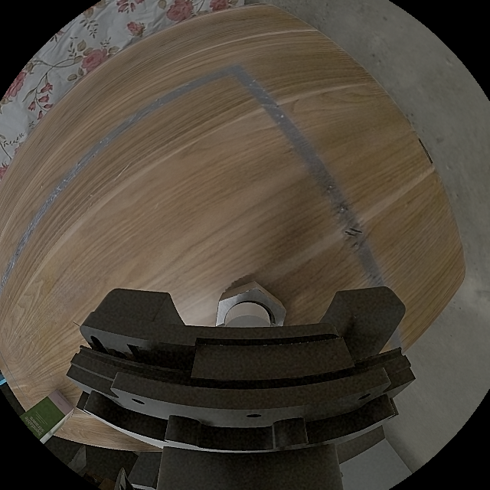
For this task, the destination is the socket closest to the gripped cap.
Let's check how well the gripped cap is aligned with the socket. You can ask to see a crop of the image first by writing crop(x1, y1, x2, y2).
crop(200, 280, 300, 380)
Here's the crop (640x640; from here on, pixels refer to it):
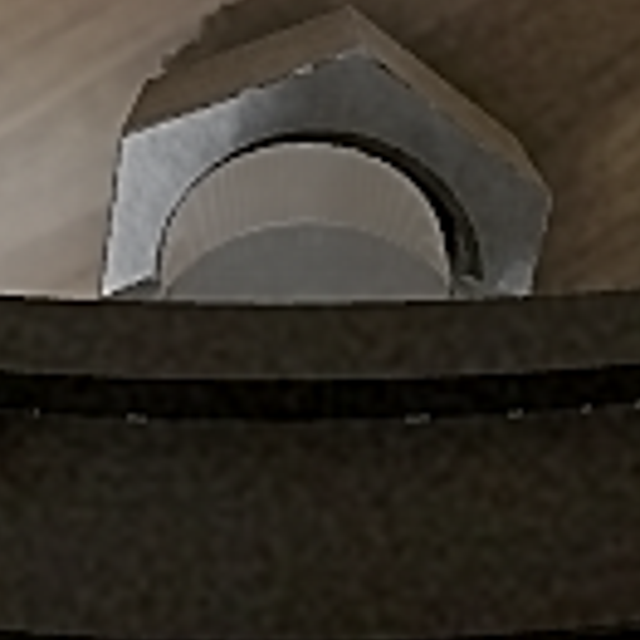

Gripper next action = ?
Swing the gripped cap's back end 13 degrees toward the viewer, pivoting on its leading end. Shift the gripped cap 1.8 mm to the right and 5.8 mm away from the viewer. Then push it straight in.
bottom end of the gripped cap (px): [303, 262]
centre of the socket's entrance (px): [318, 285]
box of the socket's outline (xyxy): [168, 144, 467, 415]
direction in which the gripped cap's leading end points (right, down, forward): [-0.01, -0.22, 0.98]
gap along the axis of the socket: 5.5 mm
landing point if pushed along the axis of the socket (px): [303, 247]
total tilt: 13 degrees
